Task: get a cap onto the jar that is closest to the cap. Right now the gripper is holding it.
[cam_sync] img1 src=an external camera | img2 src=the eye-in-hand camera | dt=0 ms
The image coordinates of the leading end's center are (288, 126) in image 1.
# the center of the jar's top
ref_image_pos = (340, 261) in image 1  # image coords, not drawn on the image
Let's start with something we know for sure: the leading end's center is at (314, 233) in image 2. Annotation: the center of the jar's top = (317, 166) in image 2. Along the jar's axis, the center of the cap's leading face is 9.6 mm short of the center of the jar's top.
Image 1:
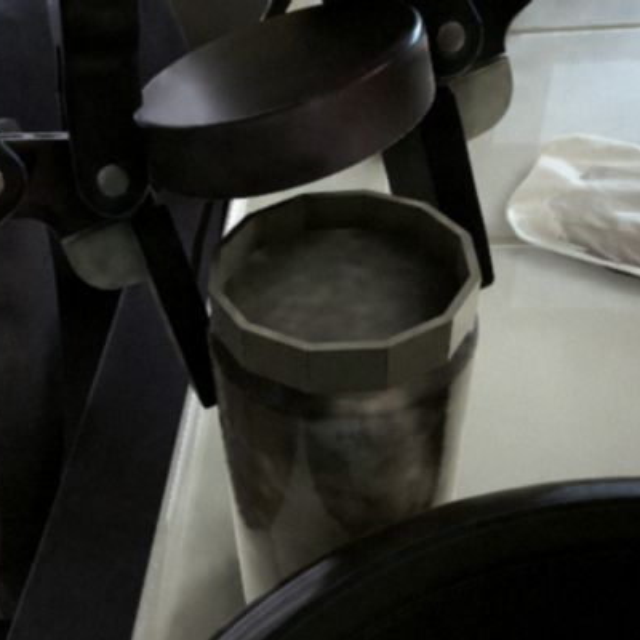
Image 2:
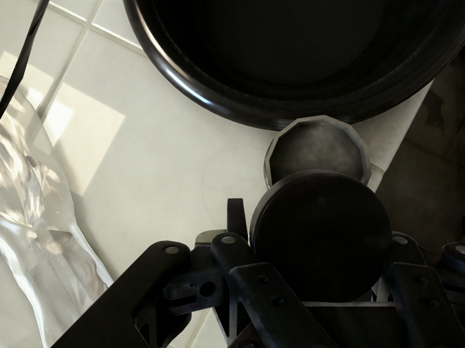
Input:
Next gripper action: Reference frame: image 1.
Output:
Tilt the cap's tail end 13° right and 6° toward the camera, pivoting on its leading end. Shift the cap 7.2 mm right and 22.7 mm toward the camera. Then slide it straight on.
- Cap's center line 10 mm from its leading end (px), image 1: (271, 64)
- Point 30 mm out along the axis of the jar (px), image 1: (340, 58)
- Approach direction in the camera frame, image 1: [0.12, 0.71, 0.69]
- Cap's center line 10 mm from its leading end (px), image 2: (323, 242)
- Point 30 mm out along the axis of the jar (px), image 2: (330, 159)
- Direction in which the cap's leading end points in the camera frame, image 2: [-0.06, -0.12, 0.99]
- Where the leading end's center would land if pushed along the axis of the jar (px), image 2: (311, 231)
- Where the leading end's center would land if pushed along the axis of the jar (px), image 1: (290, 180)

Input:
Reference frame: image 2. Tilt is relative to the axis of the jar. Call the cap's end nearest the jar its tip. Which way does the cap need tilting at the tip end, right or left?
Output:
Right
